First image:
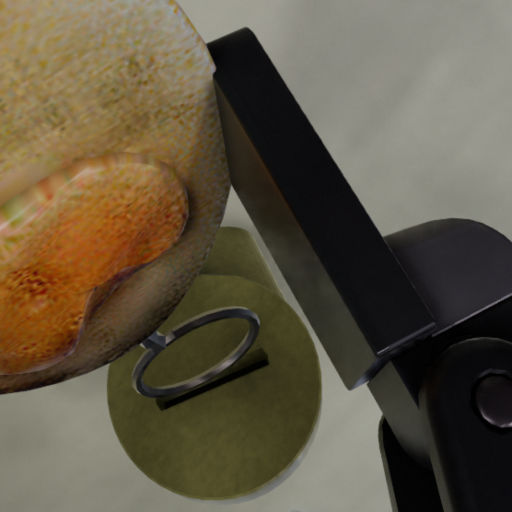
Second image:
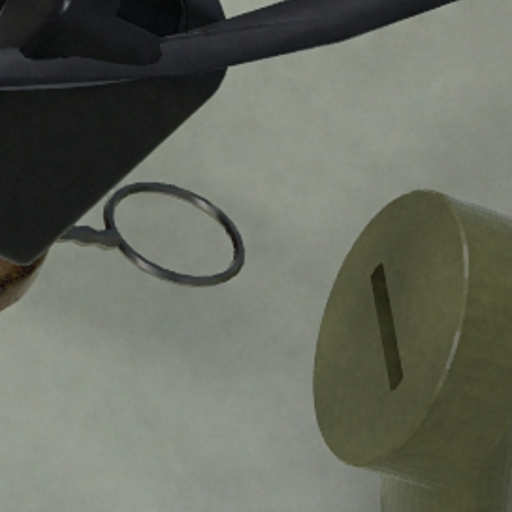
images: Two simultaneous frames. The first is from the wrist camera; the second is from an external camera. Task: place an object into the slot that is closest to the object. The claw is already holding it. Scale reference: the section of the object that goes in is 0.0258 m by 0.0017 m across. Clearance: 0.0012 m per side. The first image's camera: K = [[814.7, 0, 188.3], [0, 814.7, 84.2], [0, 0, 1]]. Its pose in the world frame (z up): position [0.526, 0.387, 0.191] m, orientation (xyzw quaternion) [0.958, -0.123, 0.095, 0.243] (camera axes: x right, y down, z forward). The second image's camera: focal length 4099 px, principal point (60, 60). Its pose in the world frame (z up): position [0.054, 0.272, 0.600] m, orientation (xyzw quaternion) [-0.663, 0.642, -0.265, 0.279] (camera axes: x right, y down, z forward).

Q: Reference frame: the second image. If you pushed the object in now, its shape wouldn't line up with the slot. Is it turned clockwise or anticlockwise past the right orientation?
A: It's turned anticlockwise past it.

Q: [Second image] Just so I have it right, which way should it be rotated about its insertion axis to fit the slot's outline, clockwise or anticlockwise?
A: Clockwise

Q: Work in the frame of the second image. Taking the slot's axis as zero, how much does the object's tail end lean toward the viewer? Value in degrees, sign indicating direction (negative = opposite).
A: -5

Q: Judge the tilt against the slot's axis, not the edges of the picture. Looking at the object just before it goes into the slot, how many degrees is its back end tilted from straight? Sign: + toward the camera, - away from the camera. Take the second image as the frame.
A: -5°

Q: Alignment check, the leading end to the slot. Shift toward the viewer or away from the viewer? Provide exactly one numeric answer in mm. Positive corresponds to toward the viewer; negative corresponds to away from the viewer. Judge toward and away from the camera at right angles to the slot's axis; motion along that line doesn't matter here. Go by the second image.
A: -3.5

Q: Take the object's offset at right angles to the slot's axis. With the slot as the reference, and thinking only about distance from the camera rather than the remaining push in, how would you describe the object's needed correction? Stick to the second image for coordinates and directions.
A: Further from the camera

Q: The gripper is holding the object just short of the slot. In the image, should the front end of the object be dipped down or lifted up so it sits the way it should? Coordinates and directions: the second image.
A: down

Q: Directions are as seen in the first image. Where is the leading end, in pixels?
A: (210, 376)

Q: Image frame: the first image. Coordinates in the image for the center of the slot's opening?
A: (212, 379)

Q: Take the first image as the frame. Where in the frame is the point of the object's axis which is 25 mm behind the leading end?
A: (183, 328)

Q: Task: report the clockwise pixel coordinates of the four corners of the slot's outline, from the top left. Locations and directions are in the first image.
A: (153, 394), (264, 346), (271, 363), (159, 412)

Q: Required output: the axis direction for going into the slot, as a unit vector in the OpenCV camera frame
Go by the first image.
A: [0.14, 0.50, 0.85]

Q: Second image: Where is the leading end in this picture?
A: (243, 246)

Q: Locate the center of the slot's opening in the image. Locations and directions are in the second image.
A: (386, 326)

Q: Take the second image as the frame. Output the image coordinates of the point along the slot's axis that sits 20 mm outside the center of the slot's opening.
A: (289, 296)

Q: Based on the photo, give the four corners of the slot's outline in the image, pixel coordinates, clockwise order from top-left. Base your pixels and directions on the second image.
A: (382, 259), (403, 379), (391, 394), (369, 274)

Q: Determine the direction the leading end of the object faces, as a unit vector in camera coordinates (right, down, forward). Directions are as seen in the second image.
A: [0.94, 0.18, 0.30]

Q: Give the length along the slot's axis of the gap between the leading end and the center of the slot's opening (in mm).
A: 32.9

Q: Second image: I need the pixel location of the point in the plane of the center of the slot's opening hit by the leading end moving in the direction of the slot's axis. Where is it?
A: (405, 297)

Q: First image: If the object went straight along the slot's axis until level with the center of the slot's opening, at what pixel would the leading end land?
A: (227, 405)
